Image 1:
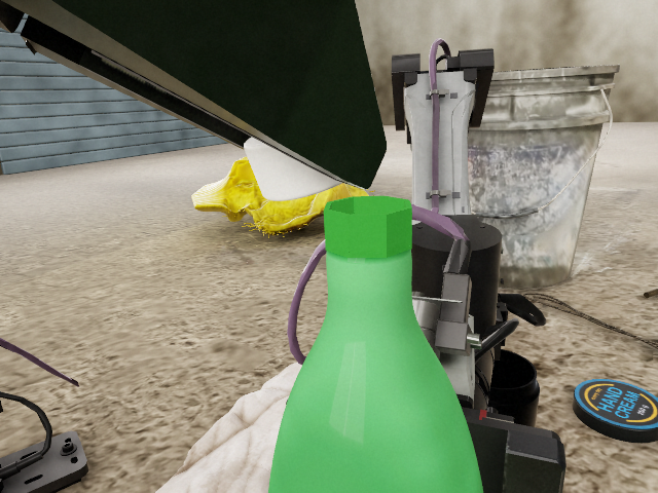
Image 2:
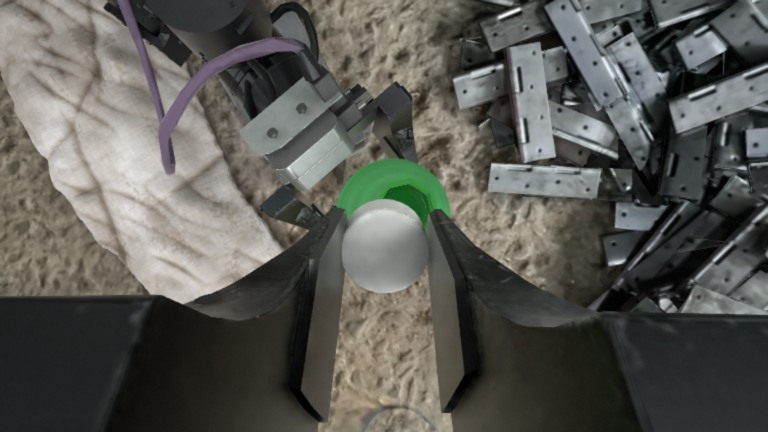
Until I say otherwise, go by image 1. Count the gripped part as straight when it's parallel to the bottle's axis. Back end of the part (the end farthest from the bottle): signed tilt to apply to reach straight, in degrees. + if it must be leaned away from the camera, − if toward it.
7°
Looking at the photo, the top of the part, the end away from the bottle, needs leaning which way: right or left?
right
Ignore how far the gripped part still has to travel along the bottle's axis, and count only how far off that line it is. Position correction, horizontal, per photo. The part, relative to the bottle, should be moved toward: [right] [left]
Right
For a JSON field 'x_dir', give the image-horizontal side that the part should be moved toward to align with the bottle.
right
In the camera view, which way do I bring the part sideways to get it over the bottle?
To the right
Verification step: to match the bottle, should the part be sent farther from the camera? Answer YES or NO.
NO
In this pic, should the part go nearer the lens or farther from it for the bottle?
Nearer
